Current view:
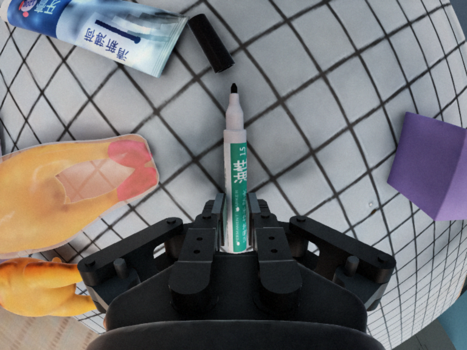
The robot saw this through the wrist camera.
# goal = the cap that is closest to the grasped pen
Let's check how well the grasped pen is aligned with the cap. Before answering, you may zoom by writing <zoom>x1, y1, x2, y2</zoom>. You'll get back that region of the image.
<zoom>200, 60, 300, 160</zoom>
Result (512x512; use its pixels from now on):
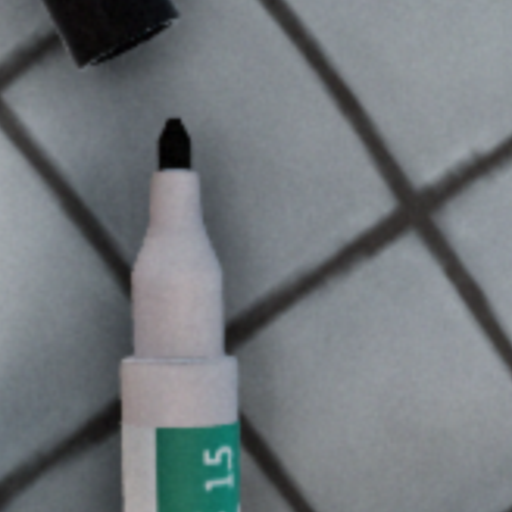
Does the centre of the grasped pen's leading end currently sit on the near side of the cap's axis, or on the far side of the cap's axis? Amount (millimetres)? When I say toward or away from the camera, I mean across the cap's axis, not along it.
Can't tell exactly from this view: somewhere between 4.0 mm to the near side and 16.0 mm to the far side. I'd look again from closer, or from another side.
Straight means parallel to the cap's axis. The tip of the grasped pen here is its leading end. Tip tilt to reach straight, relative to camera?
9° toward the camera.
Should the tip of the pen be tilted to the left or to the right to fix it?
The tip should be tilted to the left.
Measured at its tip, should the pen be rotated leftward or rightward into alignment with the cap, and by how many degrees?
Leftward, 27°
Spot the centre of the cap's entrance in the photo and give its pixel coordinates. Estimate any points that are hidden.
(130, 44)
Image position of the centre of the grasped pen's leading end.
(173, 118)
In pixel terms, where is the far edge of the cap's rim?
(132, 47)
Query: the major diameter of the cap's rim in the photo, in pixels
92 px
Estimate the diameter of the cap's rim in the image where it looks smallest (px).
8 px
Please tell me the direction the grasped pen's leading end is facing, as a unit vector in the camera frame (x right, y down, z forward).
[-0.02, -0.96, -0.27]
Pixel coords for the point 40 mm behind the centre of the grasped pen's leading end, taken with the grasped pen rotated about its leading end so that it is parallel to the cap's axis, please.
(314, 383)
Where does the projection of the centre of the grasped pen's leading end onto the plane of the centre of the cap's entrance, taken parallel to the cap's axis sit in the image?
(131, 43)
